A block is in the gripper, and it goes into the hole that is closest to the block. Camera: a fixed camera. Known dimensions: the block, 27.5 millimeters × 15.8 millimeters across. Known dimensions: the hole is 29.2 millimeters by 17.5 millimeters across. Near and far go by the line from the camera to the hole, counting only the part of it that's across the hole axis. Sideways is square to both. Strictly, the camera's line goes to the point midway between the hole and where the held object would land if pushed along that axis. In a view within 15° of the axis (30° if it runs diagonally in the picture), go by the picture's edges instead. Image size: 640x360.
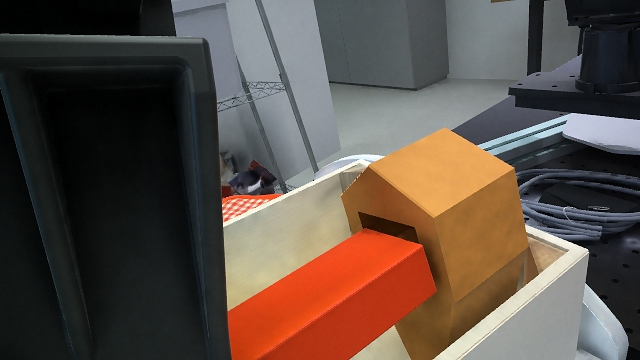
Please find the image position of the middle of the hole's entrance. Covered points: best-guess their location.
(390, 242)
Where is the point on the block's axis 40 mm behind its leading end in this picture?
(289, 331)
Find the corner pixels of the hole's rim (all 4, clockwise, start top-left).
(357, 211), (414, 227), (428, 278), (370, 253)
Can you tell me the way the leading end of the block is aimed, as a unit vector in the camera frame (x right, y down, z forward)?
[0.81, -0.41, 0.41]
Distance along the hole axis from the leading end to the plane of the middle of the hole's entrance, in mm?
4 mm
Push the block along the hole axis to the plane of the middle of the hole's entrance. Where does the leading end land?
(407, 251)
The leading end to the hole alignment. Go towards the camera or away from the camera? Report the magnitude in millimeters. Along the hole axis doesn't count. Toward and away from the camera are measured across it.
away, 6 mm
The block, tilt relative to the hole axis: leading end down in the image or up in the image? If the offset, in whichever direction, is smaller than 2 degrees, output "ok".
ok
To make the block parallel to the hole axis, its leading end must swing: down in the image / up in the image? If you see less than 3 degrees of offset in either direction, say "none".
none
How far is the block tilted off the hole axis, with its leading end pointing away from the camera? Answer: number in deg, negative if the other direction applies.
-1
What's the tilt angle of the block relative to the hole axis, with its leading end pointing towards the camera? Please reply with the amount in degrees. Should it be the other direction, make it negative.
1
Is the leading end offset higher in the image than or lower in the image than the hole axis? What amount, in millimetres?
lower, 5 mm
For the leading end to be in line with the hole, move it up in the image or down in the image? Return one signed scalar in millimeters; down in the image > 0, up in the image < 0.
-5
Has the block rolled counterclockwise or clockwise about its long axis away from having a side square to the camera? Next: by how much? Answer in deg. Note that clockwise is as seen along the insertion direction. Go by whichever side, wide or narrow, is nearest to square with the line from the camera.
clockwise, 33 degrees
